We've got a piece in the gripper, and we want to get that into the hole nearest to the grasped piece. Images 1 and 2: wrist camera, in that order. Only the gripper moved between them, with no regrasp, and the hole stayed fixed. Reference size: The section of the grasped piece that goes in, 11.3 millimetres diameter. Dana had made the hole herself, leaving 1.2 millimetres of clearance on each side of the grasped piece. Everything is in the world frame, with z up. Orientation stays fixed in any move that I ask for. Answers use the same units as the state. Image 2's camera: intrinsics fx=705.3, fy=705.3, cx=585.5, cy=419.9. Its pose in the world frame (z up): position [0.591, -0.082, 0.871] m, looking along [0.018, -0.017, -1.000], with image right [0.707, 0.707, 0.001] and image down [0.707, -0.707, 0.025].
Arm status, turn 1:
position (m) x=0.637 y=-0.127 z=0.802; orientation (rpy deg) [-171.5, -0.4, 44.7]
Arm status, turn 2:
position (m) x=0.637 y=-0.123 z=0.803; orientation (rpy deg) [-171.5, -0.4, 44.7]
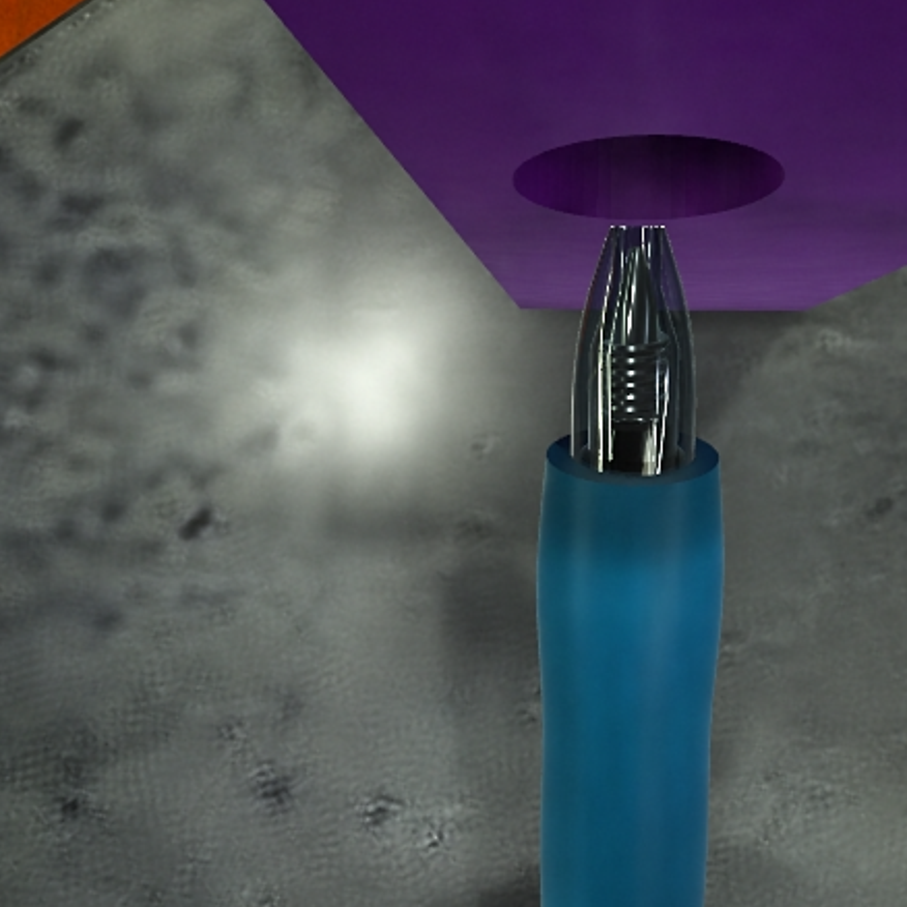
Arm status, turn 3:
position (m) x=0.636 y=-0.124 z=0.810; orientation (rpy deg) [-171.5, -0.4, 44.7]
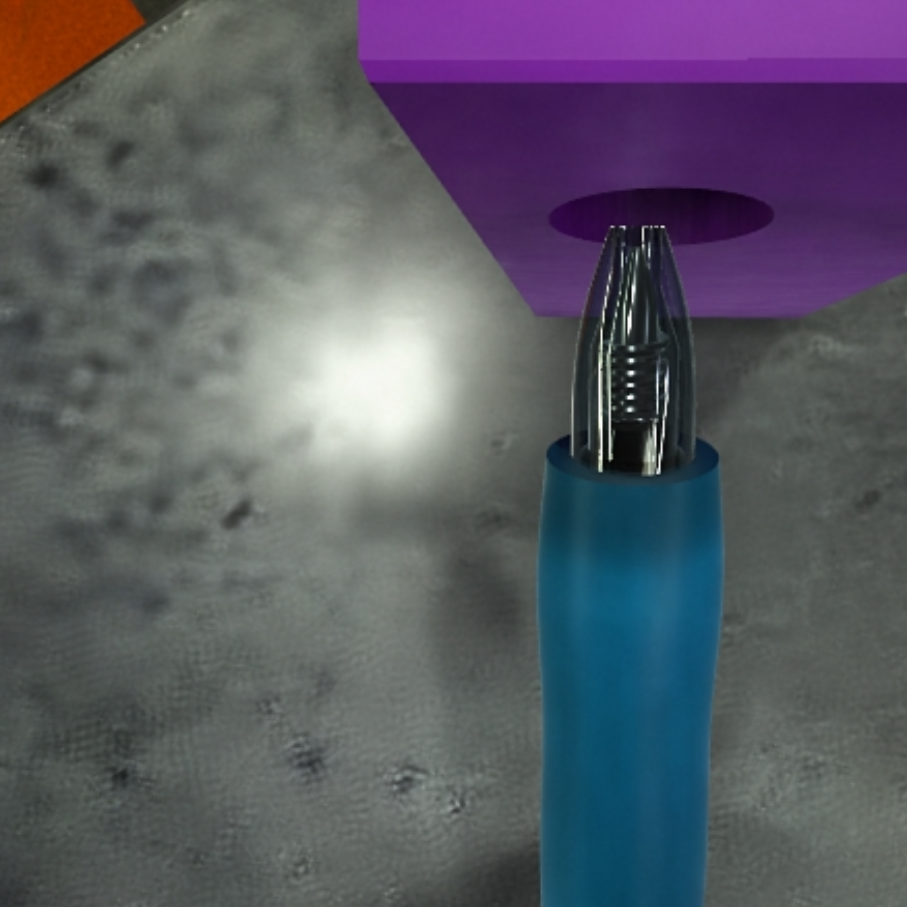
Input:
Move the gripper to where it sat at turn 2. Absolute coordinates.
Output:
x=0.637 y=-0.123 z=0.803

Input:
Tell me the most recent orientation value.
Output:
[-171.5, -0.4, 44.7]
